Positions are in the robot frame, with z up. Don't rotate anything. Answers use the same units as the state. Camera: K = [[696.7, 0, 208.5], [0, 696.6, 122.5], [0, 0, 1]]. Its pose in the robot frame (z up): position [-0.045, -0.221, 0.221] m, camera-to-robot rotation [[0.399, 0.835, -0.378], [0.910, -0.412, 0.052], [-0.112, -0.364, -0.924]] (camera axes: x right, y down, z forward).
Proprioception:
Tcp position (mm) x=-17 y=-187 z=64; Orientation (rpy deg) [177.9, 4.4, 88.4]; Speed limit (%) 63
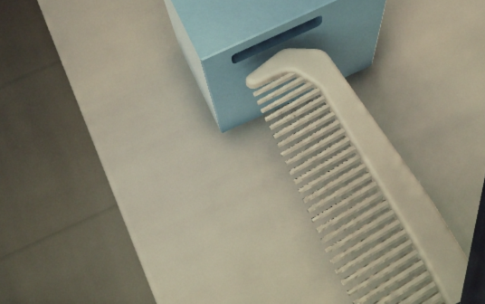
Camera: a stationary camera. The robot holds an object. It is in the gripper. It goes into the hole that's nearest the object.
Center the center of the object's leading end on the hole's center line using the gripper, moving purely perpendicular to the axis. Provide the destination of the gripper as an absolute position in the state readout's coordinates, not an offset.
x=-17 y=-187 z=67
